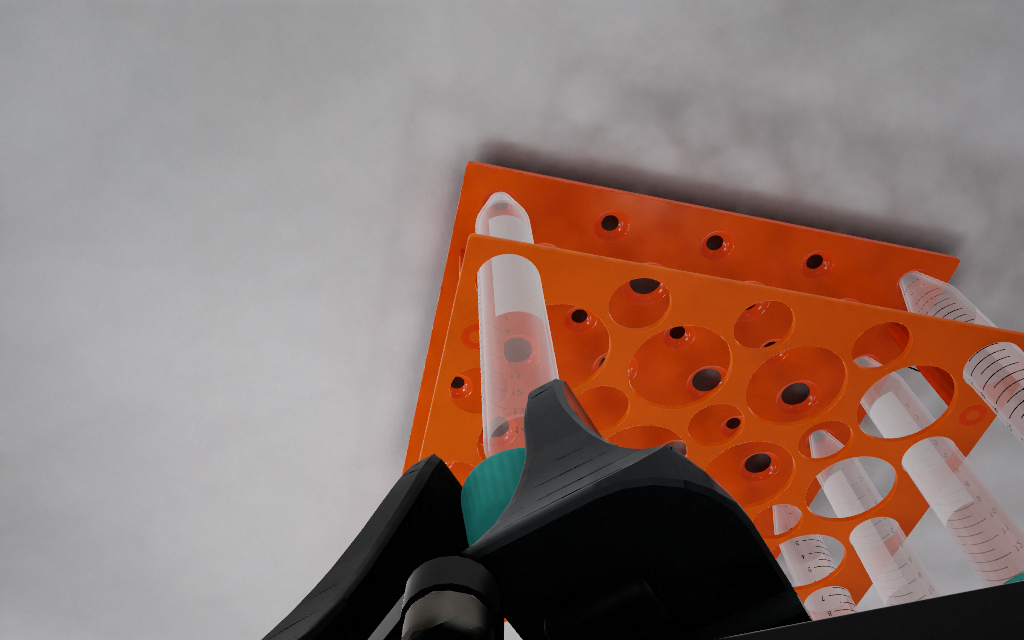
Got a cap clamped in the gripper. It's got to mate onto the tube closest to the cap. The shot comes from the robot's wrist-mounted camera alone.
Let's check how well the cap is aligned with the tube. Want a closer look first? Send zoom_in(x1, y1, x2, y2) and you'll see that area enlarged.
zoom_in(450, 380, 650, 580)
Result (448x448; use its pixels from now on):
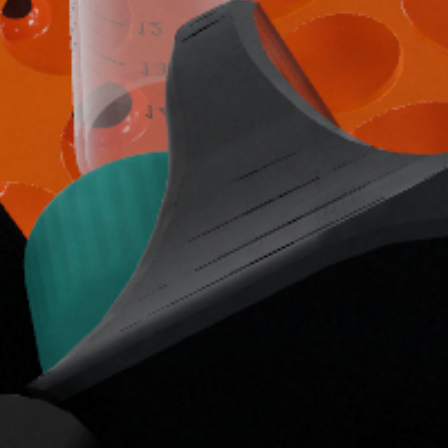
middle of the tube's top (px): (172, 148)
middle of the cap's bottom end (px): (157, 251)
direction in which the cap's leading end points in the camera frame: [-0.13, -0.52, 0.85]
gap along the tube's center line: 14 mm
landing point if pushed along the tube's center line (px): (147, 135)
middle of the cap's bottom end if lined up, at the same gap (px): (184, 264)
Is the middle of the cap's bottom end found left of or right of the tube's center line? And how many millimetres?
left, 2 mm
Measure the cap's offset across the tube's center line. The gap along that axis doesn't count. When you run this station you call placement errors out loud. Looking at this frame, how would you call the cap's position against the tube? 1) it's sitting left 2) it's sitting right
1
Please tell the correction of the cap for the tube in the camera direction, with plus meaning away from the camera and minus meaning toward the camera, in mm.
+2 mm
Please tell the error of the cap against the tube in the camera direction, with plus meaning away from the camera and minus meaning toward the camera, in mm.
-2 mm
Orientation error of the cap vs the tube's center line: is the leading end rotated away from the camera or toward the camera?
away
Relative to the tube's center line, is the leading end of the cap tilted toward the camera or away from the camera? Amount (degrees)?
away, 2°
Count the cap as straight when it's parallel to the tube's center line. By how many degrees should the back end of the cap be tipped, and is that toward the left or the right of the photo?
5°, toward the left.
